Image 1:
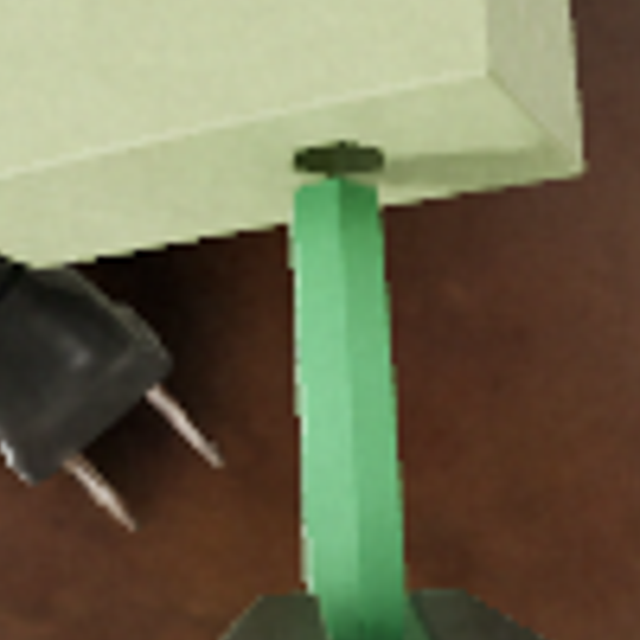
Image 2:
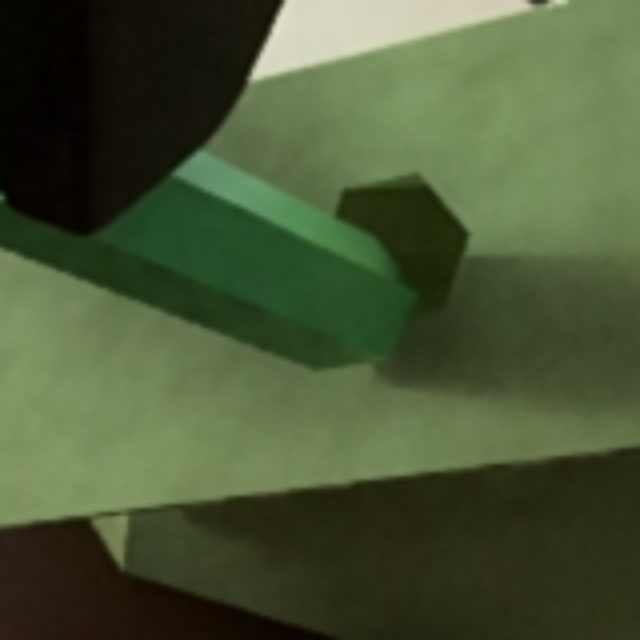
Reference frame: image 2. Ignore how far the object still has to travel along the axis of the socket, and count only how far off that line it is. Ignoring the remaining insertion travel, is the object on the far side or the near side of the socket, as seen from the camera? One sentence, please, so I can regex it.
It is on the far side.

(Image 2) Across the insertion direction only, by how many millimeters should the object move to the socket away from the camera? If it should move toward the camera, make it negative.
-2 mm

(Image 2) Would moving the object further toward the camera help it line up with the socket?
Yes

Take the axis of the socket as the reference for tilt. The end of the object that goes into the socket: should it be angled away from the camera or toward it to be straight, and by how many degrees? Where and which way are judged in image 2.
Toward the camera, 6°

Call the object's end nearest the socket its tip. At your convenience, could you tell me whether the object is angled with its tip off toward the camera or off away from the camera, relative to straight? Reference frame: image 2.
Away

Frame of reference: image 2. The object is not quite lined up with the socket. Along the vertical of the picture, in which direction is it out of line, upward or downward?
Downward

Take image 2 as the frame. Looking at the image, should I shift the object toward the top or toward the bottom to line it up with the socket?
Shift it toward the top of the image.

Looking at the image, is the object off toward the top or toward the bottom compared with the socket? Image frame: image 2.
It's off toward the bottom of the image.

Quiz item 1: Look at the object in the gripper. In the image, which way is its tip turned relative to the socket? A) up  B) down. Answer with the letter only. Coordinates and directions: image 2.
B
